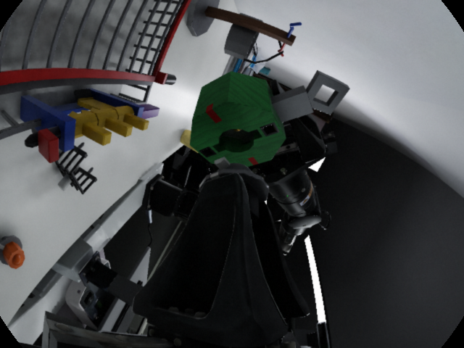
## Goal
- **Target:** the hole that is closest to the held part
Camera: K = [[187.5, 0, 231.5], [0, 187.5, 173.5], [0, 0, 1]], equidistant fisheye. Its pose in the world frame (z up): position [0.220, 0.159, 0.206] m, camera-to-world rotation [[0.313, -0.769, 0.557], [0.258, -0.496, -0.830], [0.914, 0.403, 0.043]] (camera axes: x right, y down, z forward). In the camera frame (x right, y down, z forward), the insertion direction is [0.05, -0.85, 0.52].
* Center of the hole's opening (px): (236, 141)
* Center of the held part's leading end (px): (234, 174)
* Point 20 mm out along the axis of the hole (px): (235, 164)
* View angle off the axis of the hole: 48°
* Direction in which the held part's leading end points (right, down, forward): [0.04, -0.77, 0.63]
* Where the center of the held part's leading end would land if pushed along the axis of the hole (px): (236, 141)
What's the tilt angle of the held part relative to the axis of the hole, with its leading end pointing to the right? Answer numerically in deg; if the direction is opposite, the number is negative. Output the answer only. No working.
0
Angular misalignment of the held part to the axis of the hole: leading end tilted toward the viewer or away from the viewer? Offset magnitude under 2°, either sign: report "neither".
Away
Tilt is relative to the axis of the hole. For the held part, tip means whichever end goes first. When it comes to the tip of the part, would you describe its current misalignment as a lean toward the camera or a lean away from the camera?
Away
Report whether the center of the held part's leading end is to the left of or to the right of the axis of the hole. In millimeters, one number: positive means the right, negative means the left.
0
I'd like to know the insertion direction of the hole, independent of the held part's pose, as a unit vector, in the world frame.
[0.96, 0.00, -0.28]
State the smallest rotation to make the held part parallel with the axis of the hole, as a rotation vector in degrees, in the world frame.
[2, 1, 7]
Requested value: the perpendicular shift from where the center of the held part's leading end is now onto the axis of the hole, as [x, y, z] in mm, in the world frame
[0.0, 0.3, 0.1]
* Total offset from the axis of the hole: 0 mm
